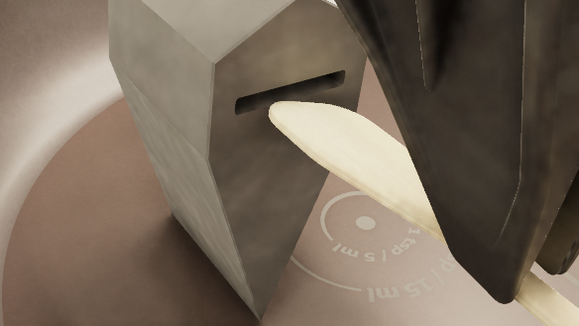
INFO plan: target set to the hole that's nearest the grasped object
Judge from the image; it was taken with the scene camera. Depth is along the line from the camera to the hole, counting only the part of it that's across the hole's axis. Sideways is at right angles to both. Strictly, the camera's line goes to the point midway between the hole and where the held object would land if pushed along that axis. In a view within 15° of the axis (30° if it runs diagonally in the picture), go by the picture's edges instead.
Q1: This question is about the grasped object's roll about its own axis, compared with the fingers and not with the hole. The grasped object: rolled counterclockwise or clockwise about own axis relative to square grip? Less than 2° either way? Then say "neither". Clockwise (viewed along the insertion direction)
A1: Clockwise
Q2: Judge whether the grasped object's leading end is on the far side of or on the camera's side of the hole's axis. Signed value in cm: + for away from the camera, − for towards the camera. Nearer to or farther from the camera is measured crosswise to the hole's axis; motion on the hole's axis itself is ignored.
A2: 0.18
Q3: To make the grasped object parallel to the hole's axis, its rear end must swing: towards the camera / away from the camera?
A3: Away
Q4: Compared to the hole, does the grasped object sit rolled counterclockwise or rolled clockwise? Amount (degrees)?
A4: Clockwise, 17.4°
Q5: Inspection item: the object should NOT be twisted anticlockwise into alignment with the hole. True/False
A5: False
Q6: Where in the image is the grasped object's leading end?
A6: [303, 105]
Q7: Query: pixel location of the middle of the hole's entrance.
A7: [292, 91]
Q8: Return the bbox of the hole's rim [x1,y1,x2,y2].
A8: [234, 69, 346, 115]
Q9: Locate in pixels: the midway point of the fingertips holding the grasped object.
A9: [503, 263]
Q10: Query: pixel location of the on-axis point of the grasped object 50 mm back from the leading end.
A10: [465, 237]
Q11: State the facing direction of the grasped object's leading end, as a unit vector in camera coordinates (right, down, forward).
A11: [-0.48, -0.47, 0.74]
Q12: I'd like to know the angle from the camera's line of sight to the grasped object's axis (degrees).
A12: 47.2°
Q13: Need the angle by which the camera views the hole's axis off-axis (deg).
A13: 48.6°
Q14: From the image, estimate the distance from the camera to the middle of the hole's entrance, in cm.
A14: 17.8 cm
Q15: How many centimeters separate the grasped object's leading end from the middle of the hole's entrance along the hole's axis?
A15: 0.36 cm
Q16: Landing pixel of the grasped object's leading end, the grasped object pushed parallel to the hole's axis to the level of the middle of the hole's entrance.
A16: [293, 97]
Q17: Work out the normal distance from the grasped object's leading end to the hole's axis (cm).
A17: 0.20 cm
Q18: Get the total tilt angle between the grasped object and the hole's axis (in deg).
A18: 2.6°
